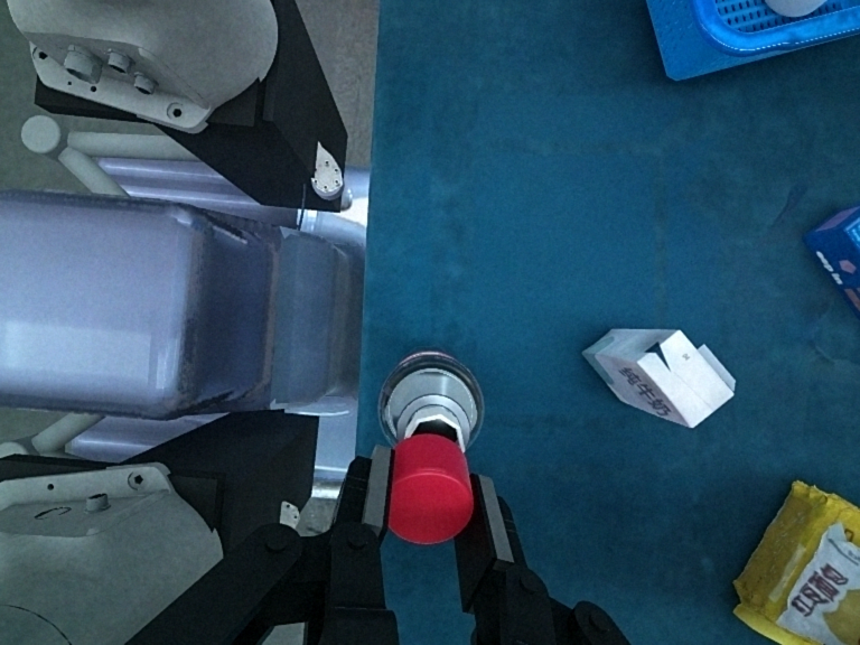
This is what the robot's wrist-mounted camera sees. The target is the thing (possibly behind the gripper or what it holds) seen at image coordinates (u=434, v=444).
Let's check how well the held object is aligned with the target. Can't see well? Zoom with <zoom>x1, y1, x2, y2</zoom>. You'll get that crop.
<zoom>370, 410, 510, 550</zoom>
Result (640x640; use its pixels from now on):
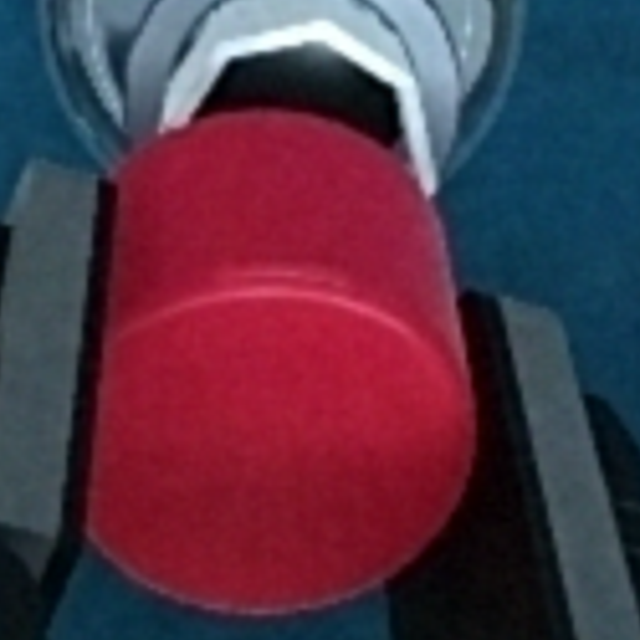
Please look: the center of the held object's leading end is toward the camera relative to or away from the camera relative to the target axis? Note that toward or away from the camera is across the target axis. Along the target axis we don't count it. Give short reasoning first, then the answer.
Leading end at (259, 272), target at (298, 159)
Gap along the axis ≈ 15.7 mm
Pushed straight on, it lands at (258, 211)
Its miss has a component of 49.4 px away from the camera
Scale that way ≈ 11.3 px/mm
Offset = 49.4 / 11.3 = 4.4 mm
=> Away
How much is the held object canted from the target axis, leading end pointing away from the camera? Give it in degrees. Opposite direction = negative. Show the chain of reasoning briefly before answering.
If it were straight, the held object would be seen about 19° from end-on
It's seen about 37° from end-on
Its rear end leans 37 - 19 = 18° away from the camera, so its leading end points toward the camera
=> -18
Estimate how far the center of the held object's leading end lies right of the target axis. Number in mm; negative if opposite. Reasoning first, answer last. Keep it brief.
Leading end at (259, 272), target at (298, 159)
Gap along the axis ≈ 15.7 mm
Pushed straight on, it lands at (258, 211)
Its miss has a component of 43.2 px left
Scale that way ≈ 11.28 px/mm
Offset = 43.2 / 11.28 = 3.8 mm
=> -3.8
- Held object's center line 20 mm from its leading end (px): (266, 455)
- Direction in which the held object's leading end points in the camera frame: [-0.03, -0.31, 0.95]
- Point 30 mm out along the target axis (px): (310, 276)
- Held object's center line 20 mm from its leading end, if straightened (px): (262, 370)
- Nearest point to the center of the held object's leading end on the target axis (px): (304, 215)
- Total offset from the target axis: 5.8 mm
